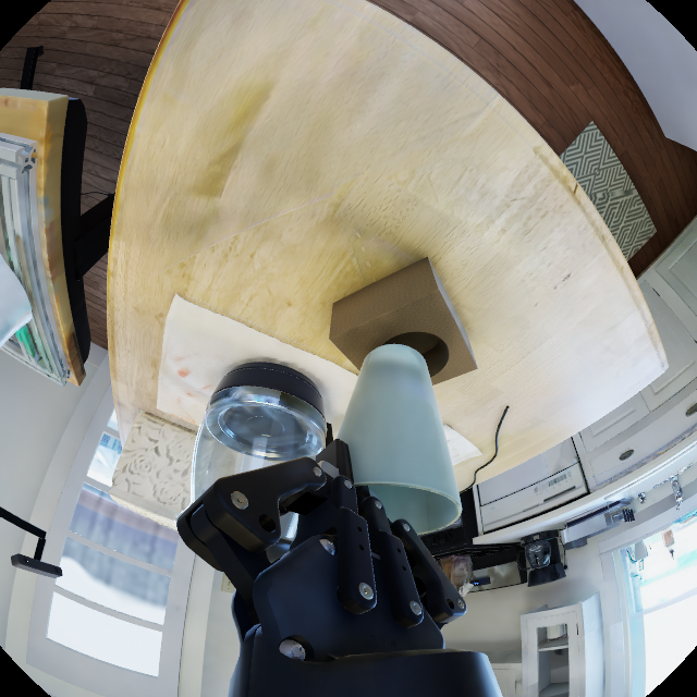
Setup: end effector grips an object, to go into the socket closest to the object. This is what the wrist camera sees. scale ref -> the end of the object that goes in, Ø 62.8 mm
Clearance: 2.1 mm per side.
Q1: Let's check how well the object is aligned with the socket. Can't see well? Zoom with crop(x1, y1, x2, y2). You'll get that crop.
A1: crop(270, 260, 560, 550)
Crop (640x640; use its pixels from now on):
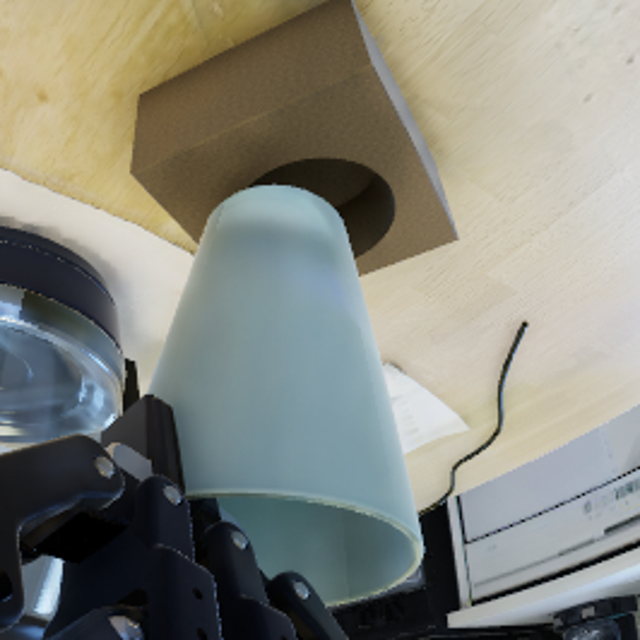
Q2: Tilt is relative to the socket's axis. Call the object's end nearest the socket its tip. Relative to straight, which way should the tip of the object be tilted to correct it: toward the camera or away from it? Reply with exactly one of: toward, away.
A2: toward
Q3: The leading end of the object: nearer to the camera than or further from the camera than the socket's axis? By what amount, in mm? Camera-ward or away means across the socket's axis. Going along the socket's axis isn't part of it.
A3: 11 mm nearer
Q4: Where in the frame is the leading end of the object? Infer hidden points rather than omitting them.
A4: (275, 239)
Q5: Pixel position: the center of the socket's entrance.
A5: (315, 218)
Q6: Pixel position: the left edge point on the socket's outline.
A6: (234, 227)
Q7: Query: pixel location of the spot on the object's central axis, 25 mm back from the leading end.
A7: (273, 287)
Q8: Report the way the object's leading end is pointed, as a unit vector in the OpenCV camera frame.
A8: [0.13, -0.63, 0.77]
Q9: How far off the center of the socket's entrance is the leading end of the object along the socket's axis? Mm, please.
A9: 18 mm
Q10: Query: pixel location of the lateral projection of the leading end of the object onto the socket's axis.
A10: (320, 253)
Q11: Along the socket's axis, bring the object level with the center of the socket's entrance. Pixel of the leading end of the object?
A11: (272, 204)
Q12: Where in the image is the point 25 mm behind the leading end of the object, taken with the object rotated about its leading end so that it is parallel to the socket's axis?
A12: (279, 293)
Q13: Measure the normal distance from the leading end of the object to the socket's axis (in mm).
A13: 20
